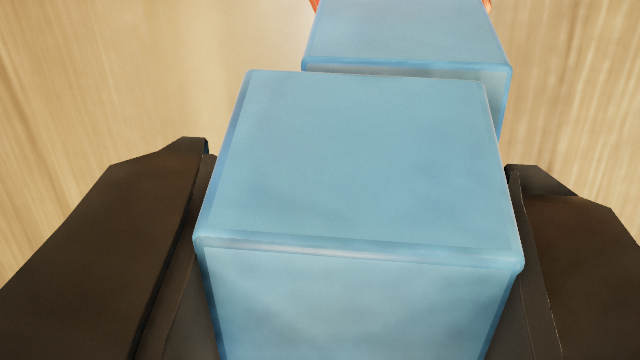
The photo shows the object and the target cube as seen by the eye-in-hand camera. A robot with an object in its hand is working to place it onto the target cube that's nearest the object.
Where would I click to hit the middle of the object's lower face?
(357, 164)
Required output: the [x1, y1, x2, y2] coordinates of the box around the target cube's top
[298, 56, 518, 236]
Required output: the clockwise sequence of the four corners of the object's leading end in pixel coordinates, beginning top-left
(244, 64), (485, 77), (445, 242), (259, 229)
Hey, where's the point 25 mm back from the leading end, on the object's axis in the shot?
(349, 313)
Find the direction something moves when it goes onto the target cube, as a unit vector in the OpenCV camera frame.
[0.10, -0.58, 0.81]
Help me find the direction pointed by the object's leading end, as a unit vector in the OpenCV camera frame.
[0.08, -0.68, 0.73]
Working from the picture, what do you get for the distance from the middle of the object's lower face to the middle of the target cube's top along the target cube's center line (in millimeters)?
2.6 mm
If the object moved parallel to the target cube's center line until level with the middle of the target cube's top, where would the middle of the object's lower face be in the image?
(357, 154)
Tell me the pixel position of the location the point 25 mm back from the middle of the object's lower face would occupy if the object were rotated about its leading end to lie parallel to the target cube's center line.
(346, 294)
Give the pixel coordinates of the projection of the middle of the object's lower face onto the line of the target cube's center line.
(398, 164)
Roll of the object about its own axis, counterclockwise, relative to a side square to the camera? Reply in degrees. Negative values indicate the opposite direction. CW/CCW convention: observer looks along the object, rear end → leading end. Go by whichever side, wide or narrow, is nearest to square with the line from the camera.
-0.8
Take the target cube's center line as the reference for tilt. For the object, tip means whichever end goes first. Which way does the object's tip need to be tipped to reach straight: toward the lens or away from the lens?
Away from the lens, by 7.3°.
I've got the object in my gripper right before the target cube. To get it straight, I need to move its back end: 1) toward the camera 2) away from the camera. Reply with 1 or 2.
1
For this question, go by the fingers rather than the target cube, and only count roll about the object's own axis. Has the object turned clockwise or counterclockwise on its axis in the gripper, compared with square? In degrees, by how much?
Clockwise, 0.3 degrees
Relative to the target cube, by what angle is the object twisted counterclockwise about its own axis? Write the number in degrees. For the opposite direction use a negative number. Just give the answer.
-1.5
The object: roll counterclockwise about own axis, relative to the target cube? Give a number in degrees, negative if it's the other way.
-1.5
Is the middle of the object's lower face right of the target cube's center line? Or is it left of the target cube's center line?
Left
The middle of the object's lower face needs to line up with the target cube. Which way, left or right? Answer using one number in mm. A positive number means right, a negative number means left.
+5.9
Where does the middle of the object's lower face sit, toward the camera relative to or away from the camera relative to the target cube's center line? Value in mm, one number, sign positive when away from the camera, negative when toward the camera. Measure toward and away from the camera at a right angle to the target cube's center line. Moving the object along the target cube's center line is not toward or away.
+0.1
